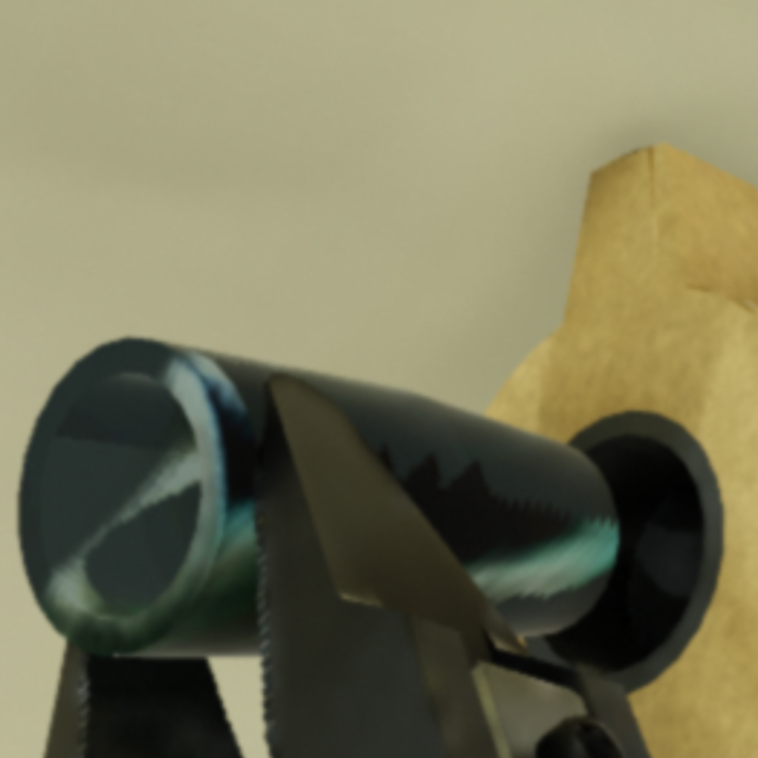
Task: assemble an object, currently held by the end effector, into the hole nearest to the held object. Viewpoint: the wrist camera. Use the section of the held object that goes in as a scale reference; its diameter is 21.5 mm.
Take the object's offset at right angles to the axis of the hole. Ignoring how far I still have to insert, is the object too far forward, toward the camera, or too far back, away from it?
It's too far back.

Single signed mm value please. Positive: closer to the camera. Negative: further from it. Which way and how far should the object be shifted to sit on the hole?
2.4

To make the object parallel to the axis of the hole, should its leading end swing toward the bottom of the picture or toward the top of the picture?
Down

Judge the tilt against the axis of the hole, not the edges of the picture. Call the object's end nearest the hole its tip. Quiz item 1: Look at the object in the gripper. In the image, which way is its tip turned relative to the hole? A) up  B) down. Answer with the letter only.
A

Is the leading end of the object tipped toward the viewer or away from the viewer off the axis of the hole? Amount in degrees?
Away, 11.4 degrees
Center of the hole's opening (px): [612, 552]
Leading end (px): [537, 536]
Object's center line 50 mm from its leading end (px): [137, 497]
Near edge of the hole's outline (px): [699, 576]
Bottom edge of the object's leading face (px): [517, 633]
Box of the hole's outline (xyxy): [528, 434, 704, 674]
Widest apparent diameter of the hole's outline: 244 px
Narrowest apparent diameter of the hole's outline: 170 px
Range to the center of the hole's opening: 17.9 cm
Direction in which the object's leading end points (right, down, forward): [0.63, 0.12, 0.77]
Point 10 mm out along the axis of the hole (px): [538, 532]
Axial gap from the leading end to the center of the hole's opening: 7.8 mm
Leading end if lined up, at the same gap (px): [555, 536]
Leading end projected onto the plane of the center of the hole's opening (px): [594, 552]
